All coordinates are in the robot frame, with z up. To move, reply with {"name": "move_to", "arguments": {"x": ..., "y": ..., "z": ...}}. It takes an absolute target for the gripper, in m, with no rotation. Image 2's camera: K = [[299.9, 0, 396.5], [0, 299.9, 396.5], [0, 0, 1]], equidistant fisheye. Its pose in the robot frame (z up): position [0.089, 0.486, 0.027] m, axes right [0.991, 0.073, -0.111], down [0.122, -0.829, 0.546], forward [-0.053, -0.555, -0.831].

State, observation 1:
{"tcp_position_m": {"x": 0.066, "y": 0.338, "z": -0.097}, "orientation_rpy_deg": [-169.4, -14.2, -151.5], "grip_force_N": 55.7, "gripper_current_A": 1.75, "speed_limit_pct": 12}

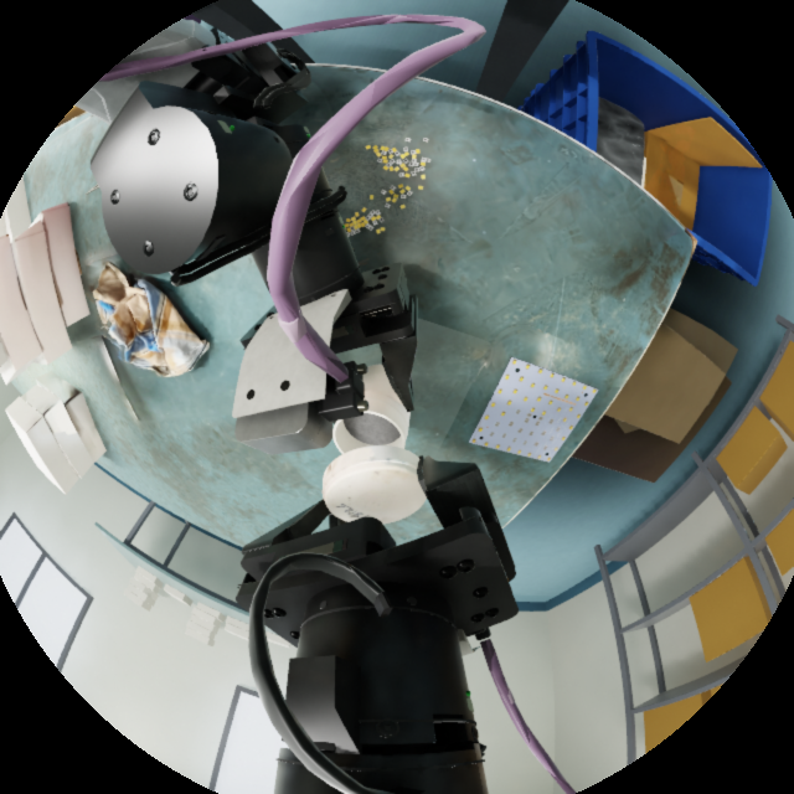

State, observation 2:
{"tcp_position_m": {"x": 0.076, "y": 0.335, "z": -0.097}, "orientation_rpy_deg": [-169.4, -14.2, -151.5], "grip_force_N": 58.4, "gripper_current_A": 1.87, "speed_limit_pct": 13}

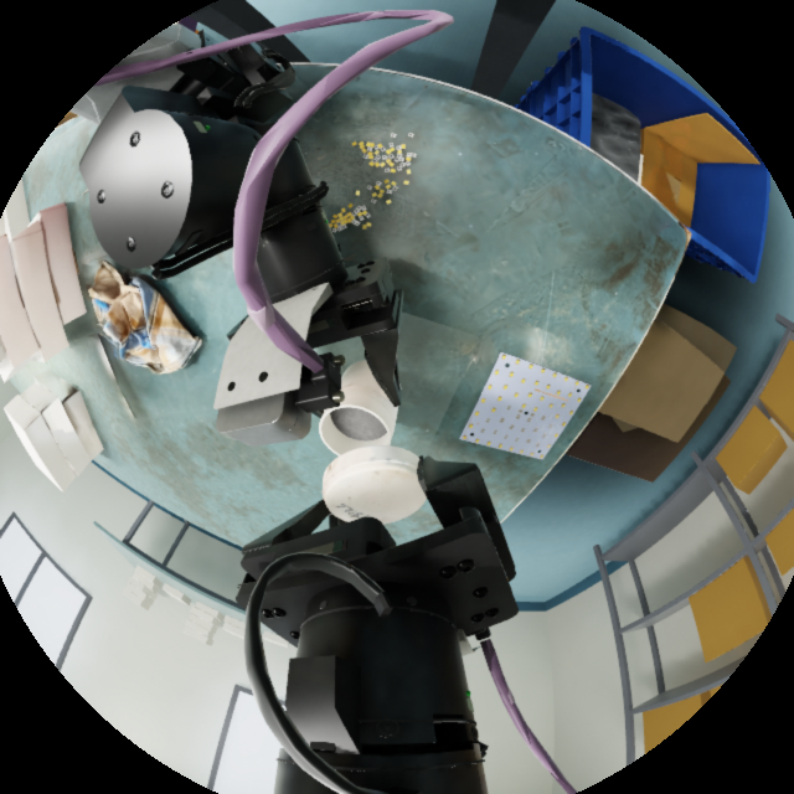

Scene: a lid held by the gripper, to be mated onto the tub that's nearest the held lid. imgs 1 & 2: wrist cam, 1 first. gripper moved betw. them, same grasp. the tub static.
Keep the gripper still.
{"name": "move_to", "arguments": {"x": 0.076, "y": 0.335, "z": -0.097}}
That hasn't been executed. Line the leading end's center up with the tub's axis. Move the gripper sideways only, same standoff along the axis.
{"name": "move_to", "arguments": {"x": 0.054, "y": 0.333, "z": -0.097}}
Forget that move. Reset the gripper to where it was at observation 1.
{"name": "move_to", "arguments": {"x": 0.066, "y": 0.338, "z": -0.097}}
